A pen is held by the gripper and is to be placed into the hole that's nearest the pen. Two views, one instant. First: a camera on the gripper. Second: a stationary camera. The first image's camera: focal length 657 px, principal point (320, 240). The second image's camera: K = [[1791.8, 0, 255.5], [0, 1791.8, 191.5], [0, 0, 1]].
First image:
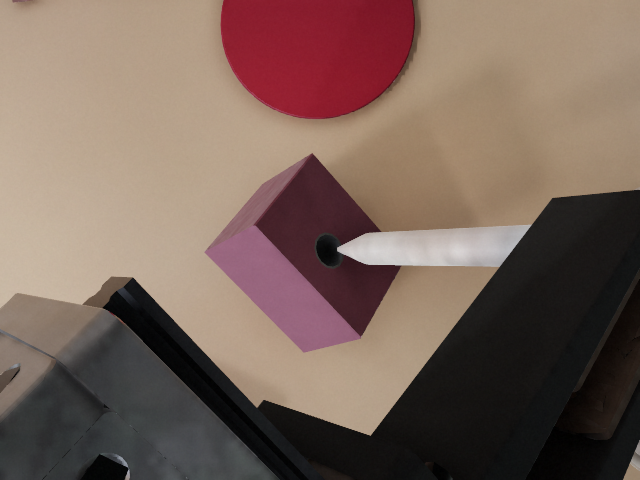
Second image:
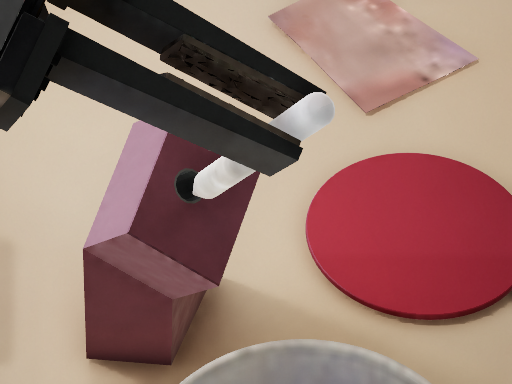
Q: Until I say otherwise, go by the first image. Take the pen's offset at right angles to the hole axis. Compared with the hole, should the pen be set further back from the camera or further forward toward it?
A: Further forward
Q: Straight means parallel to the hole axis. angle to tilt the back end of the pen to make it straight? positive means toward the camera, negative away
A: -9.0°
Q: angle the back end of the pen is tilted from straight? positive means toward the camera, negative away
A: +9.0°
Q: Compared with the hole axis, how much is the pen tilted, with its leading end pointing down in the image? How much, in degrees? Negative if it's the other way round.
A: -12.4
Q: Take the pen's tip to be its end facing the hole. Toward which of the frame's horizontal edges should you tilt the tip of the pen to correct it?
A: Toward the bottom edge
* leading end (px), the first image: (337, 249)
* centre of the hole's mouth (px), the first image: (329, 250)
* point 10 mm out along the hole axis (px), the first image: (348, 242)
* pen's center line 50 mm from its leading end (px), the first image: (442, 247)
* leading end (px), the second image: (194, 193)
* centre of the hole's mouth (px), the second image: (189, 185)
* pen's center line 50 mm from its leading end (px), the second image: (236, 165)
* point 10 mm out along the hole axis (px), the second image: (204, 180)
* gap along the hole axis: 0.9 mm
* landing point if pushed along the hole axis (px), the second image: (193, 193)
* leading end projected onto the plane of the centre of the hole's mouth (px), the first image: (336, 250)
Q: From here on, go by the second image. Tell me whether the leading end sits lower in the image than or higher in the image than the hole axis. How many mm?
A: lower, 3.1 mm
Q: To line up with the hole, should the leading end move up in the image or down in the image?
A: up
